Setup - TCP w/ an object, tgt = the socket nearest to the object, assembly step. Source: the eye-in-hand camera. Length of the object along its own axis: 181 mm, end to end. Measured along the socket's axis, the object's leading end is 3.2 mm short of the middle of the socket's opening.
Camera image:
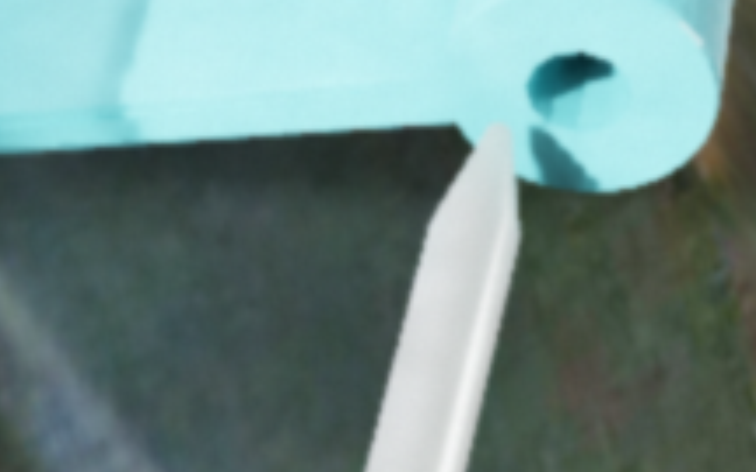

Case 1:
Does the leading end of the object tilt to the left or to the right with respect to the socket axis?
Right
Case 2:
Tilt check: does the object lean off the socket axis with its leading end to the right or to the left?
Right
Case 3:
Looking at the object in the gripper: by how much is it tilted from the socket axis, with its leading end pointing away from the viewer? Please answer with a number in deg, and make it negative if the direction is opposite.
-9
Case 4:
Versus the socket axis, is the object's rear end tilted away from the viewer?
Yes
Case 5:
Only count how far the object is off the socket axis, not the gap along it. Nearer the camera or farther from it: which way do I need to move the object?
Nearer the camera.
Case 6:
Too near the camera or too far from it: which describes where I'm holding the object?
Too far from it.
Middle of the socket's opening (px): (579, 92)
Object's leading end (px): (499, 131)
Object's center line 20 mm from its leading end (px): (432, 391)
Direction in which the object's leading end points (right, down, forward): [0.24, -0.81, 0.53]
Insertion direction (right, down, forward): [0.20, -0.73, 0.66]
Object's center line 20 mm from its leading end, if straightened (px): (451, 363)
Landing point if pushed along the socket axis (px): (507, 96)
